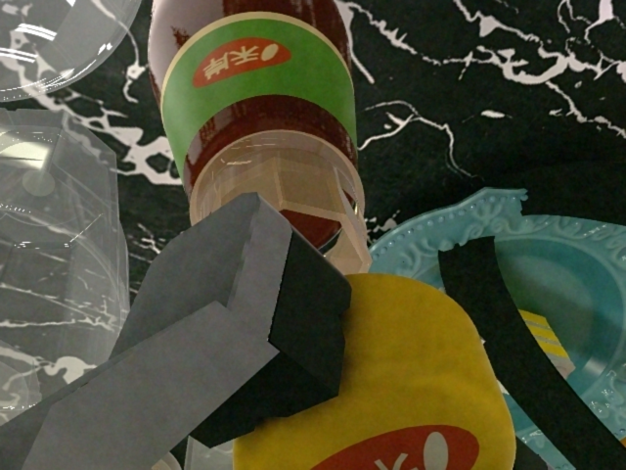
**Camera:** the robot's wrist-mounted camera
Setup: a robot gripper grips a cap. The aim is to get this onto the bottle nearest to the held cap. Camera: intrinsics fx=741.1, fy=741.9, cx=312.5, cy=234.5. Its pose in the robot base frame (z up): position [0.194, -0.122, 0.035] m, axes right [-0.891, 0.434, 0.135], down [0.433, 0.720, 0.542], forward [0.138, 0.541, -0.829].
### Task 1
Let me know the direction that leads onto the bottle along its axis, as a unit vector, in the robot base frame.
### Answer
[0.00, 0.00, -1.00]
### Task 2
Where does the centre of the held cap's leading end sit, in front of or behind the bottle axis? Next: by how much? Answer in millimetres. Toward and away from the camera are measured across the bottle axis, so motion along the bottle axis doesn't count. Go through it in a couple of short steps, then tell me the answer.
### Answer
Leading end at x=359, y=372, bottle at x=289, y=272
Gap along the axis ≈ 24.6 mm
Pushed straight on, it lands at x=329, y=260
Its miss has a component of 2.1 px toward the viewer
Scale that way ≈ 5.27 px/mm
Offset = 2.1 / 5.27 = 0.4 mm
So: in front, 0.4 mm
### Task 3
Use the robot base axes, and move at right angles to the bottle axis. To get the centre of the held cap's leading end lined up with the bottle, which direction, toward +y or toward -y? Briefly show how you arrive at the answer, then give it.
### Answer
Move to the right ≈ -6.3 mm, along [-0.96, 0.27, 0.00]
Move away from the viewer ≈ 0.4 mm, along [0.27, 0.96, 0.00]
y: -6.3 × 0.27 + 0.4 × 0.96 = -1.3 mm
So: -y
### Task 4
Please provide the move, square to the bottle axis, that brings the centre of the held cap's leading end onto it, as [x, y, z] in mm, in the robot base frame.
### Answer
[6.2, -1.3, 0.0]
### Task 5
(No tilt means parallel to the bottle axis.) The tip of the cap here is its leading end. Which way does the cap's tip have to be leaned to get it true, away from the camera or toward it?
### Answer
Toward
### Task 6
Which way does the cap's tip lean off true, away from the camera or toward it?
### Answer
Away
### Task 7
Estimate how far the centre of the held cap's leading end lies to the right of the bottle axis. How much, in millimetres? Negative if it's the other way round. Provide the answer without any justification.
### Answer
6.3
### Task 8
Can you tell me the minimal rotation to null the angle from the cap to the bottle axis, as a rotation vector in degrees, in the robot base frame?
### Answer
[-3, -3, 0]
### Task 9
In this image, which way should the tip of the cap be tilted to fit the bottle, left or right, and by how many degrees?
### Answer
Left, 4 degrees
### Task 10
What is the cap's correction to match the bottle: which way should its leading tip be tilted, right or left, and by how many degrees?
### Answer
Left, 4 degrees
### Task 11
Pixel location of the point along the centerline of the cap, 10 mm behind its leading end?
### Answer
x=369, y=432
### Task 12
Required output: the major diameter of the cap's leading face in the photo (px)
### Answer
247 px
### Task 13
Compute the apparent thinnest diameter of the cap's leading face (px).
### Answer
185 px
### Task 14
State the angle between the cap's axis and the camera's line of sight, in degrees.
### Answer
43 degrees
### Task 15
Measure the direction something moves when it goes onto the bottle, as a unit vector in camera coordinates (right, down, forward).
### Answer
[-0.14, -0.54, 0.83]
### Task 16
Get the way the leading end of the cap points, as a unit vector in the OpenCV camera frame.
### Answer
[-0.06, -0.53, 0.85]
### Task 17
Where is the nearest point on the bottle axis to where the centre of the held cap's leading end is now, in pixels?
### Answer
x=311, y=386
